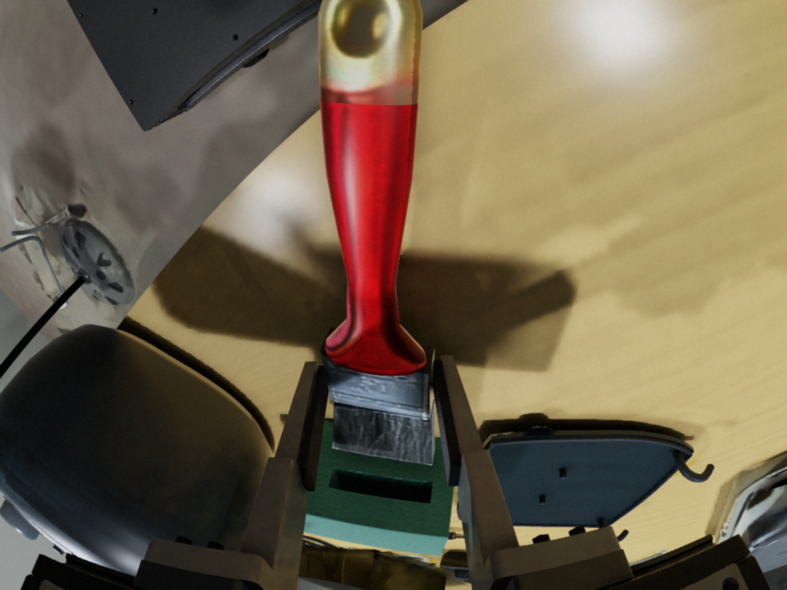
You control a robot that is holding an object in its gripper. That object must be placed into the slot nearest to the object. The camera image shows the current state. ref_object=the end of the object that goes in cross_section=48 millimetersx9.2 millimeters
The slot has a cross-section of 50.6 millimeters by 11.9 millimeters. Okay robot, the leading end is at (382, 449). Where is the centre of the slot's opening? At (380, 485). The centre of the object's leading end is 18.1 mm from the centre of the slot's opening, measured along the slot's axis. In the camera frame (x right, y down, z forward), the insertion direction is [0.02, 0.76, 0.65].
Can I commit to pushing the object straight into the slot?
Not yet. Move the object 3 mm to the left and 11 mm nearer to the camera. Then slide it straight in.
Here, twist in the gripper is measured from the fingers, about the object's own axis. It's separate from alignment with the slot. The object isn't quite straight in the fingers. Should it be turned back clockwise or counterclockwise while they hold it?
It should be turned back counterclockwise, 13 degrees.
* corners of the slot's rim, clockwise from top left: (334, 466), (433, 482), (430, 503), (328, 487)
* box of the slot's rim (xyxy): [328, 466, 433, 503]
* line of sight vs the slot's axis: 22°
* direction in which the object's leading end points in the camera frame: [0.02, 0.76, 0.65]
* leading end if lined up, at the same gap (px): (378, 471)
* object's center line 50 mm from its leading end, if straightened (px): (378, 388)
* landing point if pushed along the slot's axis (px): (384, 465)
